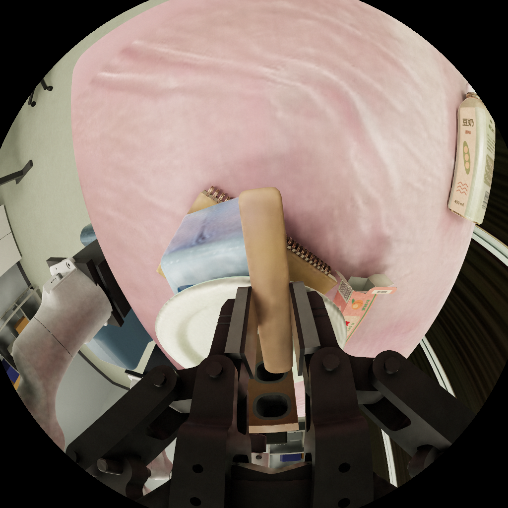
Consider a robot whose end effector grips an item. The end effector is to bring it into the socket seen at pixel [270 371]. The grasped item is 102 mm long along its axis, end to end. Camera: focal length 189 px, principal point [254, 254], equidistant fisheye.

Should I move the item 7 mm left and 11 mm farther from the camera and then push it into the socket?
No. Tilt the item's tail end 6° left and 11° closer to the camera, pivoting on its leading end. Then make that move, and guide it straight in.

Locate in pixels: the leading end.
[278, 365]

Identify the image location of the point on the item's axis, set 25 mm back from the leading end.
[276, 338]

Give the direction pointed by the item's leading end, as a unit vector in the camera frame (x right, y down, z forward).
[0.13, 0.95, 0.29]

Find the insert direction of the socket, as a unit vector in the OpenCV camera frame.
[0.21, 0.86, 0.47]

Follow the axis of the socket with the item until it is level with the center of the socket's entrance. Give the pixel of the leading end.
[282, 380]

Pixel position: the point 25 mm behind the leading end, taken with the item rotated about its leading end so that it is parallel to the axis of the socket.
[273, 345]

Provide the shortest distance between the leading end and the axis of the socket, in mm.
12
